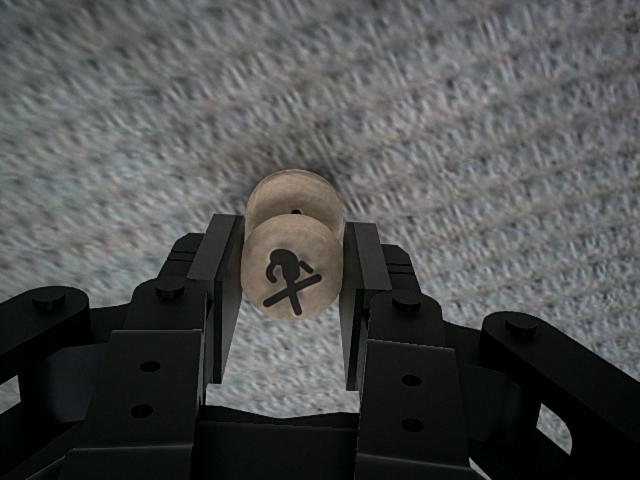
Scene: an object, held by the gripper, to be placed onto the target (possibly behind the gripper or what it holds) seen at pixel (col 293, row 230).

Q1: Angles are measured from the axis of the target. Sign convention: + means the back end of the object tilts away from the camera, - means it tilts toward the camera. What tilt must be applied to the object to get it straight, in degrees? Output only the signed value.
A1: +17.8
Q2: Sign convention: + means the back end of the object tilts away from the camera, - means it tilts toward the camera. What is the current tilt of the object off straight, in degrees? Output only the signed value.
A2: -17.8
